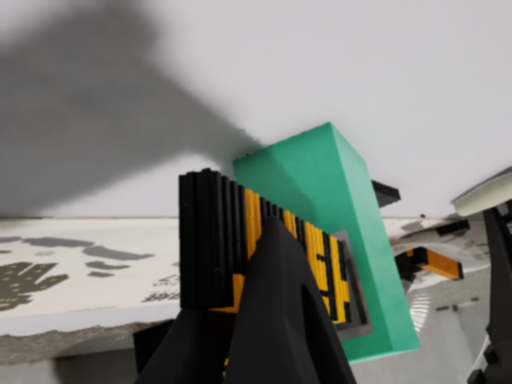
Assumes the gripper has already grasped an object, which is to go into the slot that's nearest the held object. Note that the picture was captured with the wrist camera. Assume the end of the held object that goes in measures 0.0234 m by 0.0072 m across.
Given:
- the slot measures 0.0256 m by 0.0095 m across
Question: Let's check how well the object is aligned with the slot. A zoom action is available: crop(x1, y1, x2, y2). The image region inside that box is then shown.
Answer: crop(170, 164, 390, 384)
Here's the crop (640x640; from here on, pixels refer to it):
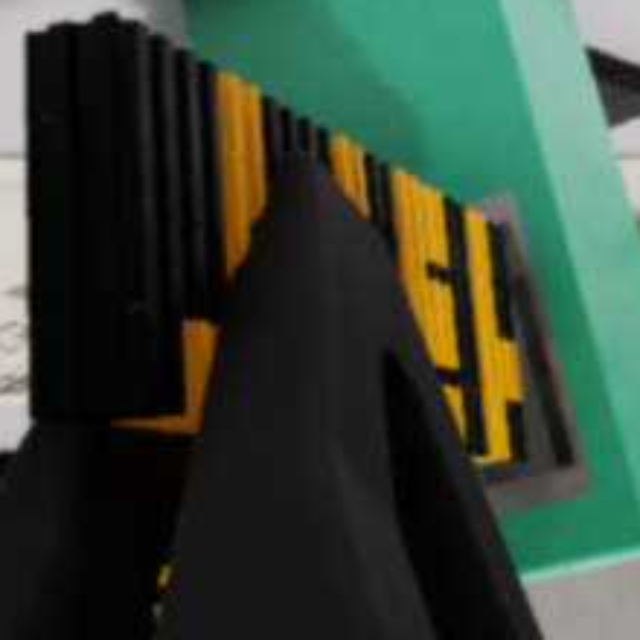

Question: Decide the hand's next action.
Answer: Roll the object 9 degrees counterclockwise, as seen from its tail end. Then guide it straight in.

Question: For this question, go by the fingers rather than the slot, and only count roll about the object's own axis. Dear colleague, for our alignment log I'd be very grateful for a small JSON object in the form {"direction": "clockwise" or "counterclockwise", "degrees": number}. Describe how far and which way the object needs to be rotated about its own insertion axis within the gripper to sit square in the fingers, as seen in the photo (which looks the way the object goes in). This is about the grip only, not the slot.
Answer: {"direction": "counterclockwise", "degrees": 8}

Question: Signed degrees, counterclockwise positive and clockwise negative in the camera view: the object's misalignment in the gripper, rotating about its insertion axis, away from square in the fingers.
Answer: -8°

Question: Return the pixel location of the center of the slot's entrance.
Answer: (498, 350)

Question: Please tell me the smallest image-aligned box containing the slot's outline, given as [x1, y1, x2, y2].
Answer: [426, 219, 576, 487]

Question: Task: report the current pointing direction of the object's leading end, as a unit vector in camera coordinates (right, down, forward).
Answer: [0.44, 0.25, 0.86]

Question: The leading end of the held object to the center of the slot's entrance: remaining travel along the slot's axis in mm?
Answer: 3.8 mm

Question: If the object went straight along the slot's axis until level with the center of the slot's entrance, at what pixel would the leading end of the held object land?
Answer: (497, 350)
